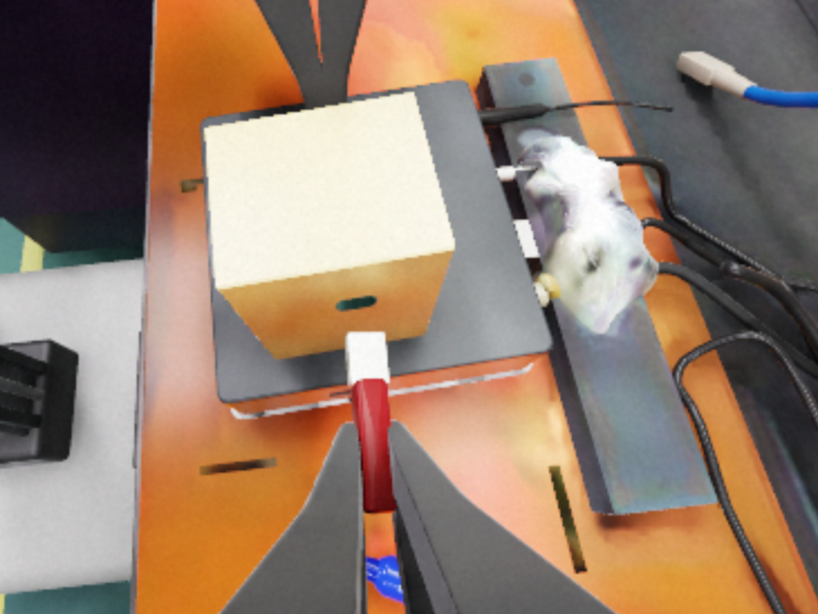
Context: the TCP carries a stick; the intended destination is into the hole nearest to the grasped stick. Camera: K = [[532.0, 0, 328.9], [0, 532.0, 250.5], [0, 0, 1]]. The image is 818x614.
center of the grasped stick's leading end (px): (364, 334)
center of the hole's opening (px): (356, 303)
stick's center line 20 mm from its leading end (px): (372, 433)
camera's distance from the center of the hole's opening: 12.4 cm
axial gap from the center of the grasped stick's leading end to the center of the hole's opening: 9 mm
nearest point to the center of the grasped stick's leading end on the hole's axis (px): (363, 343)
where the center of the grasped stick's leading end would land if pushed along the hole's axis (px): (357, 293)
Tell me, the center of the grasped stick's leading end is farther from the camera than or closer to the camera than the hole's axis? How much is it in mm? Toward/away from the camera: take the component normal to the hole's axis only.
7 mm closer
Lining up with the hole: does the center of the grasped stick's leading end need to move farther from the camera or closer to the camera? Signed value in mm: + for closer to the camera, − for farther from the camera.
-7
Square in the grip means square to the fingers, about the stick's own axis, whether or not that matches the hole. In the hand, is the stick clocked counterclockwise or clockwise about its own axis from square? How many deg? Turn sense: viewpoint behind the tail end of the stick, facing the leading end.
Hard to tell from this view: somewhere between 21° clockwise and 7° counterclockwise. A closer look or another angle would help.
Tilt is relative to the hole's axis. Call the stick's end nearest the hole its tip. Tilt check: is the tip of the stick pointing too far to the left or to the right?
right
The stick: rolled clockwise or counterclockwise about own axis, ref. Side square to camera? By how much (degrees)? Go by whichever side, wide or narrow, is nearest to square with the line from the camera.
Can't tell exactly from this view: probably between 24° clockwise and 4° counterclockwise. A closer look or another angle would help.
